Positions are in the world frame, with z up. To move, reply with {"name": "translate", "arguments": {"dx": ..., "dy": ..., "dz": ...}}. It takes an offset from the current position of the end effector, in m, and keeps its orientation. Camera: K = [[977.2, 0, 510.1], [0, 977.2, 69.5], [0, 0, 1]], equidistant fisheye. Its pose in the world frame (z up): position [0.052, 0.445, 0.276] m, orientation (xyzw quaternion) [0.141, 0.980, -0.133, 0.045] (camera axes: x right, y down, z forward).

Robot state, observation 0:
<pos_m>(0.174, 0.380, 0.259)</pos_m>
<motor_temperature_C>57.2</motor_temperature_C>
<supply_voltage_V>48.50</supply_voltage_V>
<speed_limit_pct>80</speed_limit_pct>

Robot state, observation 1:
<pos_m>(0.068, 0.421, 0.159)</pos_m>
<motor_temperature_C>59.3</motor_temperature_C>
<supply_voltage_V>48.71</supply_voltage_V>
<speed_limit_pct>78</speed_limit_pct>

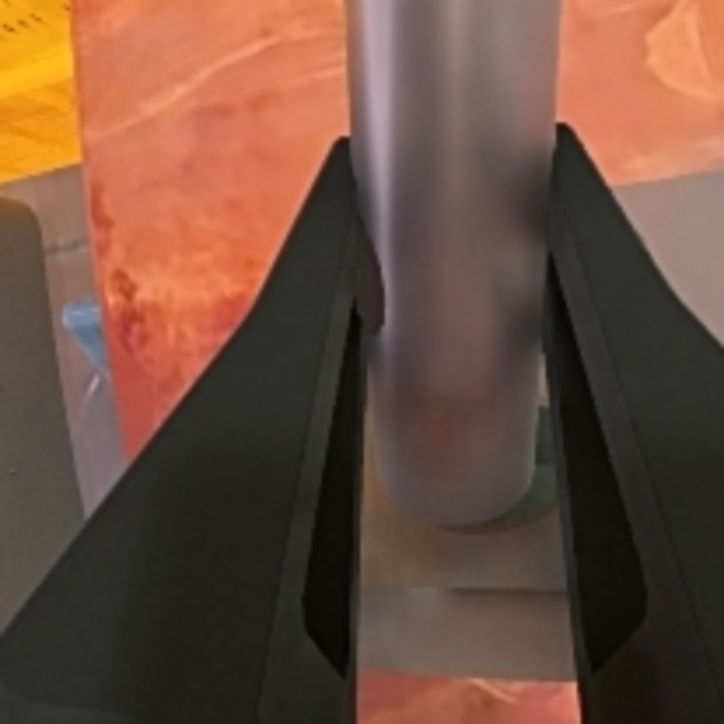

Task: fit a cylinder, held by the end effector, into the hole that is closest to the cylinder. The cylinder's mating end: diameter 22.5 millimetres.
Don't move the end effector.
{"name": "translate", "arguments": {"dx": 0.000, "dy": 0.000, "dz": 0.000}}
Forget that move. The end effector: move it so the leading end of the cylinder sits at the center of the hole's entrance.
{"name": "translate", "arguments": {"dx": -0.005, "dy": 0.002, "dz": -0.008}}
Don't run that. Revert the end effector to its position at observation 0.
{"name": "translate", "arguments": {"dx": 0.106, "dy": -0.041, "dz": 0.100}}
